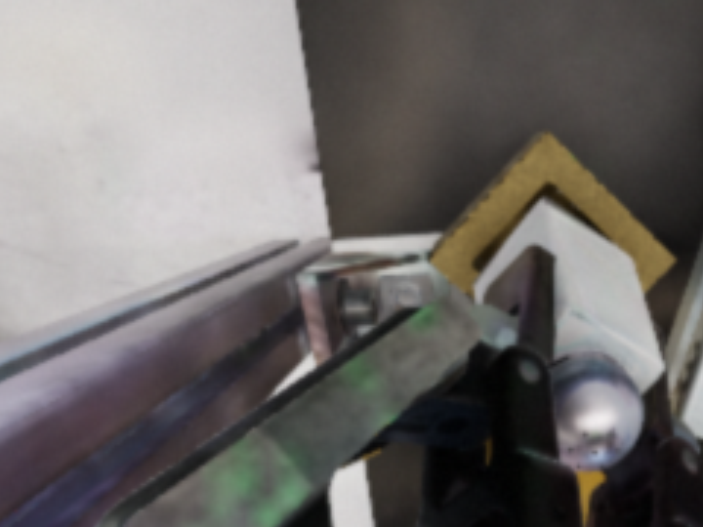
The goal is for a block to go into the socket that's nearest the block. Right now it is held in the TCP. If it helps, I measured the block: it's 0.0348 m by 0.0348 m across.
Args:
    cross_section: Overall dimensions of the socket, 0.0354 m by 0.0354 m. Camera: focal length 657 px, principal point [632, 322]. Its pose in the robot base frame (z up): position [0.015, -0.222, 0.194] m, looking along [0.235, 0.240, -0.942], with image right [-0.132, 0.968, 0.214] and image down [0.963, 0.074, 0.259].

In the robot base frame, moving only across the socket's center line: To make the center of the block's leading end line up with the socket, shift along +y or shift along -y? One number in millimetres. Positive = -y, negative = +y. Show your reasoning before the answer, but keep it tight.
Move right ≈ 0.3 mm, along [-0.14, 0.99, 0.00]
Move down in the image ≈ -1.0 mm, along [0.99, 0.14, 0.00]
y: 0.3 × 0.99 + -1.0 × 0.14 = 0.2 mm
=> -0.2
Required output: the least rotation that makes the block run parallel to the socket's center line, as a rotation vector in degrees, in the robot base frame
[2, -16, 0]
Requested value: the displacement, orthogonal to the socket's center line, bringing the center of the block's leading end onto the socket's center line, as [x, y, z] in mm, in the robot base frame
[-1.0, 0.1, 0.0]
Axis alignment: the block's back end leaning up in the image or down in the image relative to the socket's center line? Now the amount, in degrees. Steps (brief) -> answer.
Leading end at [554, 270]
50 mm back along its center line: [575, 367]
If it were straight, that would be at [576, 311]
The difference has a component of 58.5 px down in the image
At about 4.17 px/mm, that's 58.5 / 4.17 = 14.0 mm
Its back end leans asin(14.0 / 50) = 16° that way, so its leading end points up in the image
=> down, 16 deg
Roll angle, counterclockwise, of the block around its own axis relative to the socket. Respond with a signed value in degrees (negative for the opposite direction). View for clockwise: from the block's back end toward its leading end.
6
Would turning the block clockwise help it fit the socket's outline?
Yes.
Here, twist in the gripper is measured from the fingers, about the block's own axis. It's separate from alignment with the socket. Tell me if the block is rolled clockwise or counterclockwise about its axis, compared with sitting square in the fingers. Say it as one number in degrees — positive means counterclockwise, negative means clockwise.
1
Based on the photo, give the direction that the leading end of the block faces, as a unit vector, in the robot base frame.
[-0.28, -0.03, -0.96]
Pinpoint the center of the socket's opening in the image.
[551, 261]
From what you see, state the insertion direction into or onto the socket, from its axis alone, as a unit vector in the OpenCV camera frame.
[-0.21, -0.26, 0.94]
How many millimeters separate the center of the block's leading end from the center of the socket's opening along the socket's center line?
Unclear from nearly end-on: about 0 to 20 mm. A look from the side would settle it.
